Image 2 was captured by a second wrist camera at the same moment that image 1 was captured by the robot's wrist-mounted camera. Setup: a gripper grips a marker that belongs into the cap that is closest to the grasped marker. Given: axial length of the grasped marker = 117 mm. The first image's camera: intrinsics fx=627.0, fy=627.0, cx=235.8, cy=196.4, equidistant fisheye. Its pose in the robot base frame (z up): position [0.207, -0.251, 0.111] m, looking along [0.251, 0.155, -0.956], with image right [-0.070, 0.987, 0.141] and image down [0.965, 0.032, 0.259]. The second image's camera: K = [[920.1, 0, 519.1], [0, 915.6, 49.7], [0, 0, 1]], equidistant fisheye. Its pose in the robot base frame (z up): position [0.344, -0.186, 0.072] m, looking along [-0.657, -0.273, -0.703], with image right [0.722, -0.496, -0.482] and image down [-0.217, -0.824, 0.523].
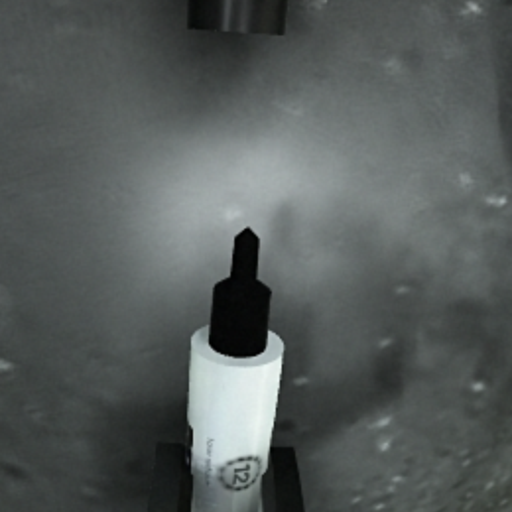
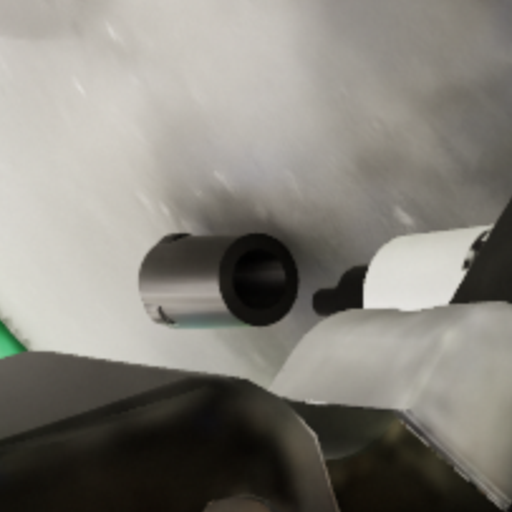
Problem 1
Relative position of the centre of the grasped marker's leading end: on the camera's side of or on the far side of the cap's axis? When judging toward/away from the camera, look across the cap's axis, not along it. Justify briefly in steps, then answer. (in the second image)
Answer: The second image: leading end at (315, 302), cap at (259, 279)
The first image: leading end at (248, 226), cap at (235, 31)
Let g be the gap along the axis, d the offset away from the second image's camera, and s the offset downward in the second image
s ≈ 3.8 mm
In the second image it looks 7.5 mm out along the axis: 0.51 g + 0.86 d - 0.02 s = 7.5
In the first image it looks 29.9 mm out along the axis: 1.0 g = 29.9
Solving: g = 29.9 mm, d = -8.9 mm
Answer: camera's side

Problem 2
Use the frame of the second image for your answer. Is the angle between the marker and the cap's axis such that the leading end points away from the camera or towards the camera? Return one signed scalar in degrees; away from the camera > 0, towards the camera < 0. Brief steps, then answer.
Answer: If it were straight, the marker would be seen about 34° from end-on
It's seen about 35° from end-on
Its rear end leans 35 - 34 = 1° away from the camera, so its leading end points towards the camera
Answer: -1
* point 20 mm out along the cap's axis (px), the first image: (227, 151)
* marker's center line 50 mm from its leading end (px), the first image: (225, 471)
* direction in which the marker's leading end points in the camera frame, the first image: [0.08, -0.96, -0.27]
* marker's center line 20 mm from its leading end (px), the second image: (409, 299)
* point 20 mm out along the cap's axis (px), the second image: (326, 276)
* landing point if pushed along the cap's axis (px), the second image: (214, 303)
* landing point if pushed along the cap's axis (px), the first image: (263, 34)
